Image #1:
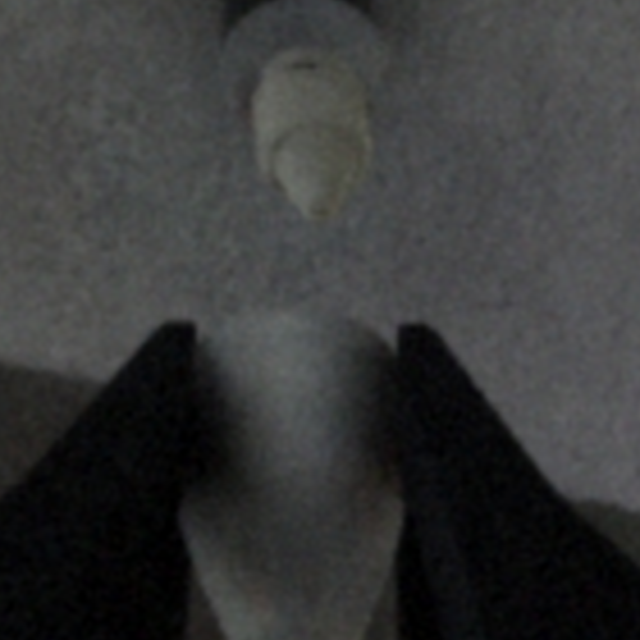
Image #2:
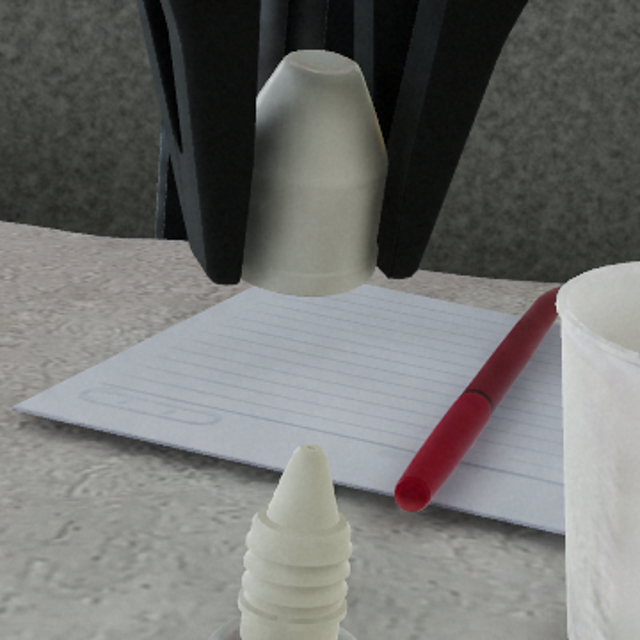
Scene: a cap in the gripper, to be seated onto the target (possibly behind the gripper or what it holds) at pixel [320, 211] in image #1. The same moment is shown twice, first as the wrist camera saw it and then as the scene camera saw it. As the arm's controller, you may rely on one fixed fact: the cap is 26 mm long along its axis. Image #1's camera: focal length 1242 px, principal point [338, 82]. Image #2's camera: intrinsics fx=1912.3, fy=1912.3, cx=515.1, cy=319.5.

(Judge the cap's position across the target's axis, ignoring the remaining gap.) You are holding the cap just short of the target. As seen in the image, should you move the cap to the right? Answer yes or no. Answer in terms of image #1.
Yes

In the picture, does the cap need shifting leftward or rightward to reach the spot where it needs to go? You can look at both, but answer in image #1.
It needs shifting rightward.

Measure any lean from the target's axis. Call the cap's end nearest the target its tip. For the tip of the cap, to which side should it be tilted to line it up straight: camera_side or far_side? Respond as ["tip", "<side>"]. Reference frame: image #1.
["tip", "far_side"]

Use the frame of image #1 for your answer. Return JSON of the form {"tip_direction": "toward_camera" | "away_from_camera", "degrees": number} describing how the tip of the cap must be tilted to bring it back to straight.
{"tip_direction": "away_from_camera", "degrees": 13}

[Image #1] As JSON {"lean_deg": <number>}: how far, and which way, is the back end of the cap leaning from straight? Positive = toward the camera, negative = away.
{"lean_deg": -13}
